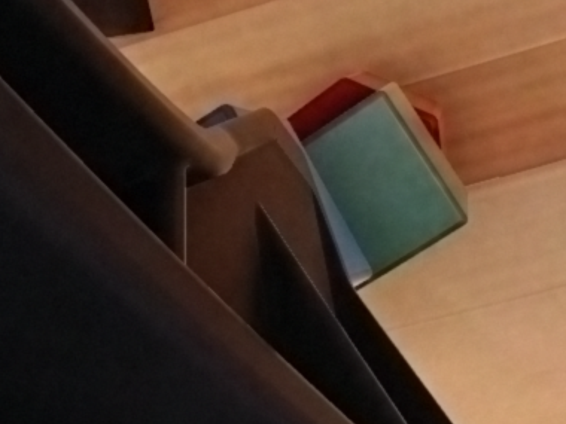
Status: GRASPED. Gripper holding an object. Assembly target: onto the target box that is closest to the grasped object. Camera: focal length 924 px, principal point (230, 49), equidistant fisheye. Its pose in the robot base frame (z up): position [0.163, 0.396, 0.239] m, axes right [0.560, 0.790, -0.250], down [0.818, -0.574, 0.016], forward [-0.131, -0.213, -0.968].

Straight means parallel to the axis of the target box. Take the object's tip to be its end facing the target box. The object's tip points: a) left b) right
b
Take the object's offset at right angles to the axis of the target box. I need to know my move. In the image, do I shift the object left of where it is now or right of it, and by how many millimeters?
Right of it, 15.1 mm
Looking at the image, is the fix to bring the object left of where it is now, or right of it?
The fix is to bring it right.
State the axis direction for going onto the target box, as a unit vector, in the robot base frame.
[0.00, 0.00, -1.00]
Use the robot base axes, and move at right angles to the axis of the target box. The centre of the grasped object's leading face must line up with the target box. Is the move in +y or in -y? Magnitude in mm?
+y, 15.0 mm
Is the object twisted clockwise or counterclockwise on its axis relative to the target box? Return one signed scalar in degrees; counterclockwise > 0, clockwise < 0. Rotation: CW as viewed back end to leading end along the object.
-1
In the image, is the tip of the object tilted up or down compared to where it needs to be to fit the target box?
down
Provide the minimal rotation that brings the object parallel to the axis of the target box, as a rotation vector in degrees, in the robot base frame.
[-1, 12, 0]
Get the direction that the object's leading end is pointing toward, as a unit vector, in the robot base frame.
[0.21, 0.01, -0.98]
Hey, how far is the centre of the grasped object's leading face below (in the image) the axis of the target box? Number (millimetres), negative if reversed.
4.7
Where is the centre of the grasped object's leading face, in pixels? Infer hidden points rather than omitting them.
(260, 236)
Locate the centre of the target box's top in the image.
(358, 199)
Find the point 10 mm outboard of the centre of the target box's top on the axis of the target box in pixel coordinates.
(351, 210)
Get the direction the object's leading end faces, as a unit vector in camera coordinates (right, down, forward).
[0.37, 0.15, 0.92]
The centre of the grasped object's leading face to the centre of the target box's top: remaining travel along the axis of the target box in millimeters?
Can't tell exactly when looking along the axis: probably 3 to 21 mm. A look from the side would help.
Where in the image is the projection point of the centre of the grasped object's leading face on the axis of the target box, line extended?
(349, 212)
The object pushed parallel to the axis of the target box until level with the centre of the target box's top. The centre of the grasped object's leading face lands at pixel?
(275, 221)
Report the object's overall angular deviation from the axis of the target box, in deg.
12°
